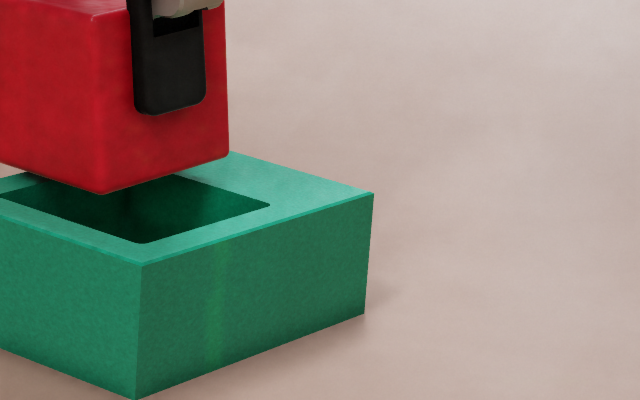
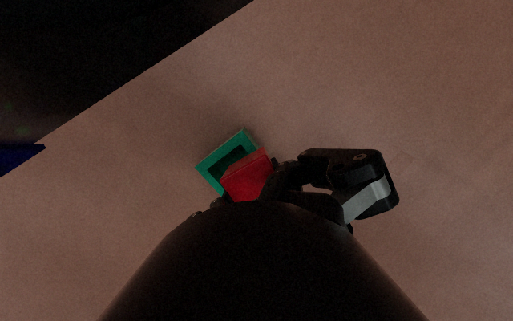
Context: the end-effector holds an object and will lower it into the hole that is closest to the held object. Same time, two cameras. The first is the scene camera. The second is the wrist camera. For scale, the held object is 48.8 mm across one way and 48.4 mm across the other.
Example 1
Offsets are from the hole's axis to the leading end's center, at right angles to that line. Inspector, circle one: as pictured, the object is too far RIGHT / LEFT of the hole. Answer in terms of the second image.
Right
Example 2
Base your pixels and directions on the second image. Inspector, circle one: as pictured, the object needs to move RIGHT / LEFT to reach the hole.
Left
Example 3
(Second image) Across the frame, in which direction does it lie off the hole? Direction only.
right
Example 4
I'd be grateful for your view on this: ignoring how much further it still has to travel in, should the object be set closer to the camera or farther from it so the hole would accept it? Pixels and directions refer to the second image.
farther
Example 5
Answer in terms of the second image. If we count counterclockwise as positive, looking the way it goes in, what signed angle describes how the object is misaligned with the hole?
-6°
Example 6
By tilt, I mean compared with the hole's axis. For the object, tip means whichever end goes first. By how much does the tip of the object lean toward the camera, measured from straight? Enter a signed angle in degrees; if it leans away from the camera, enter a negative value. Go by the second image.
-5°
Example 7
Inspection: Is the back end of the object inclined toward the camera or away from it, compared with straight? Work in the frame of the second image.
The back end is inclined 5° toward the camera.
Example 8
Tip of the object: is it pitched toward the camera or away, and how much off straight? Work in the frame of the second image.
Away, 5°
